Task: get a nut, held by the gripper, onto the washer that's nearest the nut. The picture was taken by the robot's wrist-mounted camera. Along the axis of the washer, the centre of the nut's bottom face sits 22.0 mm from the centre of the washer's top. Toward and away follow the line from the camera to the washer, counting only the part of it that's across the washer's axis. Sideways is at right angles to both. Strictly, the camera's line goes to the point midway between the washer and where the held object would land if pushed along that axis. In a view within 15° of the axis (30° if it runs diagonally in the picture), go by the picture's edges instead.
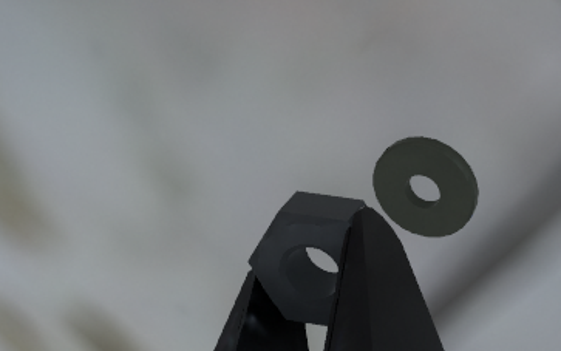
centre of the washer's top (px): (422, 192)
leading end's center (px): (332, 246)
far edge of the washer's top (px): (395, 225)
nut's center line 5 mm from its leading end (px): (319, 264)
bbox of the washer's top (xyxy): [372, 142, 473, 238]
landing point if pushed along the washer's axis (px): (396, 166)

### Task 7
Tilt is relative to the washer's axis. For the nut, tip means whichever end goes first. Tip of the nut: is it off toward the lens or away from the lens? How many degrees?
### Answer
Away from the lens, 10°

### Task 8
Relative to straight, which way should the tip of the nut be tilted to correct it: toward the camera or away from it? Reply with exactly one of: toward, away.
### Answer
toward

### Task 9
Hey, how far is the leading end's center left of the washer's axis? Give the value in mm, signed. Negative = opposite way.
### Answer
5

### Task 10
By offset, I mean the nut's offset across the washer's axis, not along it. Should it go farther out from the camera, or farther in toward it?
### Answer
Farther out from the camera, 1 mm.
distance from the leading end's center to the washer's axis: 5 mm
